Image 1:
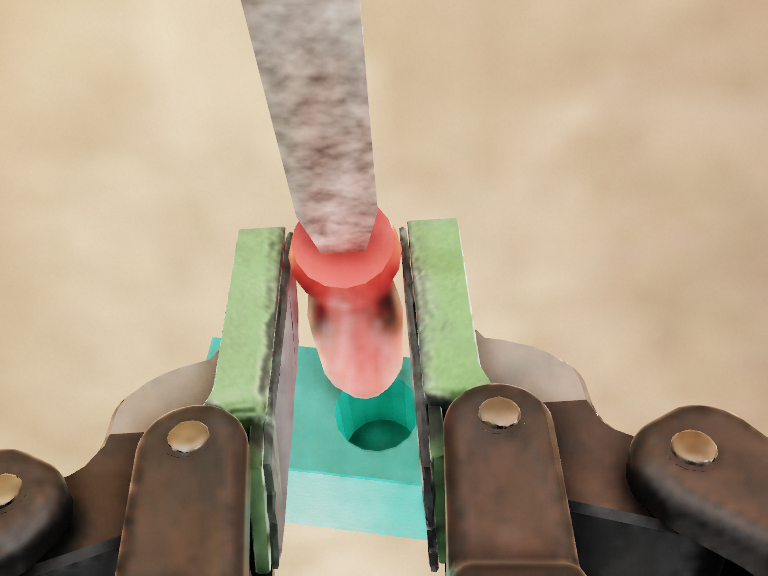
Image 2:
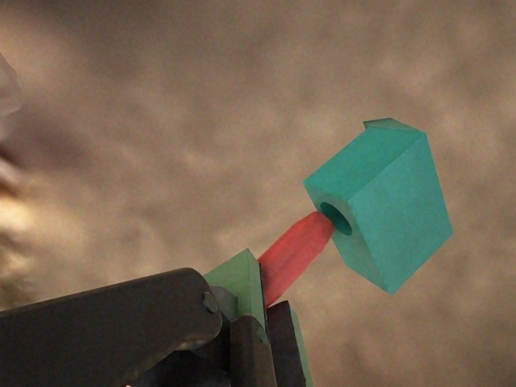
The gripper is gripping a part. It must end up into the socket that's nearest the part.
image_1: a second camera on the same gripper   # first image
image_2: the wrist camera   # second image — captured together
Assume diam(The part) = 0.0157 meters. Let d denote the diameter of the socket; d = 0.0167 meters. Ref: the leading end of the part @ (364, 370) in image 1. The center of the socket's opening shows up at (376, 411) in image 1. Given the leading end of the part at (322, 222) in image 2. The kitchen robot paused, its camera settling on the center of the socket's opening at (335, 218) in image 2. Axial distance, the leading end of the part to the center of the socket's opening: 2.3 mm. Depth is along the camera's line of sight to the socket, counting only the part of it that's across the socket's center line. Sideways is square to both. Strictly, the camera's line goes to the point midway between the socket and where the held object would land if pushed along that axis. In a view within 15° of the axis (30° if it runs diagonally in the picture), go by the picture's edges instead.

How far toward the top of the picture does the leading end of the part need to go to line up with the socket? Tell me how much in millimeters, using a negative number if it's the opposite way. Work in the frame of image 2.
-2.4

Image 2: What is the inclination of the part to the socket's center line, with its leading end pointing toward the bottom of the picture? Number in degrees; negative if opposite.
-4

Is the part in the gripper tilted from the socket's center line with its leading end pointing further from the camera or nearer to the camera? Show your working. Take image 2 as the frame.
If it were straight, the part would be seen about 72° from end-on
It's seen about 64° from end-on
Its rear end leans 72 - 64 = 8° nearer to the camera, so its leading end points further from the camera
Final answer: further

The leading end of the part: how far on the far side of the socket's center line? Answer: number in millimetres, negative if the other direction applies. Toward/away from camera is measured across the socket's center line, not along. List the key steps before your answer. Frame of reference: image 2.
Image 2: leading end at (322, 222), socket at (335, 218)
Image 1: leading end at (364, 370), socket at (376, 411)
Let g be the gap along the axis, d the offset away from image 2's camera, and s the offset downward in image 2
s ≈ -2.4 mm
In image 2 it looks 4.9 mm out along the axis: 0.94 g + 0.34 d = 4.9
In image 1 it looks 8.5 mm out along the axis: 0.39 g + 0.83 d - 0.4 s = 8.5
Solving: g = 2.3 mm, d = 8.0 mm
Final answer: +8.0

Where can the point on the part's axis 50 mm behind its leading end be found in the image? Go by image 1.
(348, 275)

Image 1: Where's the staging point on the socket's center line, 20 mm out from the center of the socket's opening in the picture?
(371, 367)

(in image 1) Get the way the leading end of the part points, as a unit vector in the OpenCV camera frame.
[0.03, 0.37, 0.93]

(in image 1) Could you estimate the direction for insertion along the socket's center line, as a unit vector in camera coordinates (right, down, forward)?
[0.04, 0.52, 0.85]

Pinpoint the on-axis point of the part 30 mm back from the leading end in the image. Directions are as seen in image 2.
(273, 273)

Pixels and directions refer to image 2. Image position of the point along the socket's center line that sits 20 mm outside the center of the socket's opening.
(297, 252)

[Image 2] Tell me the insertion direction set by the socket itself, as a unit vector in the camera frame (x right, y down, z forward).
[0.76, -0.61, 0.22]

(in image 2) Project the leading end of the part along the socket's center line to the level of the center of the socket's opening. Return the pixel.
(326, 218)

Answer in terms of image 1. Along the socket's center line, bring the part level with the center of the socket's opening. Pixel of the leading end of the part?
(365, 375)

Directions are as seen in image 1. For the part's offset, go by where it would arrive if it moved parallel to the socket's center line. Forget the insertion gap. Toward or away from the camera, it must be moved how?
Toward the camera
